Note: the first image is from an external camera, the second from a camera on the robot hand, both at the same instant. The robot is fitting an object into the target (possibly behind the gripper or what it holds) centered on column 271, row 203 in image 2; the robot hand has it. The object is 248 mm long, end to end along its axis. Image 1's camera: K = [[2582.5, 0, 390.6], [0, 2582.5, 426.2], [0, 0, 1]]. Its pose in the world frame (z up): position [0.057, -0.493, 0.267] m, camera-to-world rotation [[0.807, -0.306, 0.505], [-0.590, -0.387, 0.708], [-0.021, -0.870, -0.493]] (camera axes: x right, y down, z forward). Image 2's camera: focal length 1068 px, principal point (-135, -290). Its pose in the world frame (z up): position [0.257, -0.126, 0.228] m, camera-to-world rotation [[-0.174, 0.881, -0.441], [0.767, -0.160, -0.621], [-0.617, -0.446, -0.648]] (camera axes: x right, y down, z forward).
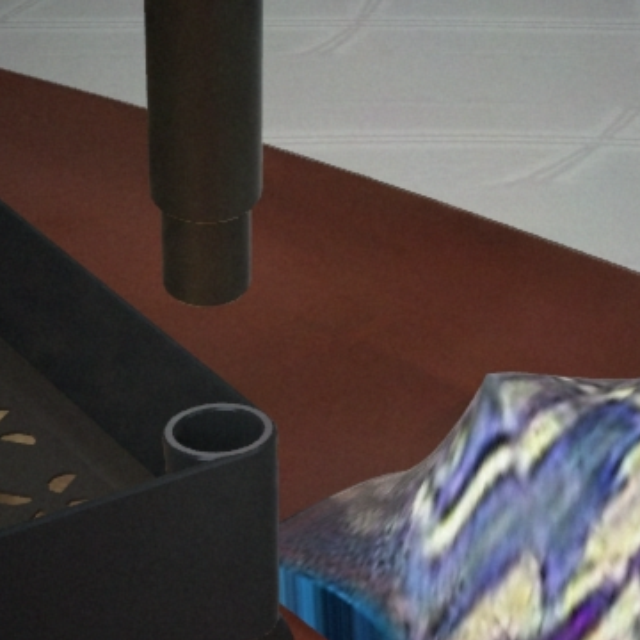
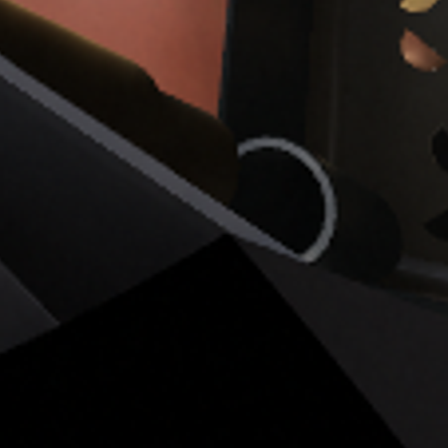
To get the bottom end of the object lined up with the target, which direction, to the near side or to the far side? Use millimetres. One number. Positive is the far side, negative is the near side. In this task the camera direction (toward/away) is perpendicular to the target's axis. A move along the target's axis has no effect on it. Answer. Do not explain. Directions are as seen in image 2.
-0.1

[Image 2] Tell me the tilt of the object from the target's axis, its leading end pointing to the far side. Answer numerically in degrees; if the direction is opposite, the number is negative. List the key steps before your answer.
If it were straight, the object would be seen about 24° from end-on
It's seen about 36° from end-on
Its rear end leans 36 - 24 = 12° to the far side, so its leading end points to the near side
Answer: -12

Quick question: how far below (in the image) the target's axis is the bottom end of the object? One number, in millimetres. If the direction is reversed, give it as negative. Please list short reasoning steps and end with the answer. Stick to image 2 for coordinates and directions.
Leading end at (194, 167), target at (271, 203)
Gap along the axis ≈ 26.2 mm
Pushed straight in, it lands at (272, 199)
Its miss has a component of 3.7 px toward the top of the picture
Scale that way ≈ 7.49 px/mm
Offset = 3.7 / 7.49 = 0.5 mm
Answer: -0.5
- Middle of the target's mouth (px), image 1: (218, 429)
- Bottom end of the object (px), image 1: (206, 282)
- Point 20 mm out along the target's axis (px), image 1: (211, 317)
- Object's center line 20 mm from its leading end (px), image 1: (205, 175)
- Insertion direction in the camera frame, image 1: [0.02, 0.87, 0.49]
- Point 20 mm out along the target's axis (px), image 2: (214, 180)
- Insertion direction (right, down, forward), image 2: [0.62, 0.45, 0.65]
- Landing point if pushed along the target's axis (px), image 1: (216, 430)

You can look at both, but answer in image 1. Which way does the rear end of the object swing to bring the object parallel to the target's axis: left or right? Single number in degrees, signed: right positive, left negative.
-2

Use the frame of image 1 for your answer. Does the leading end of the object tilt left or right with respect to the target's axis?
Left
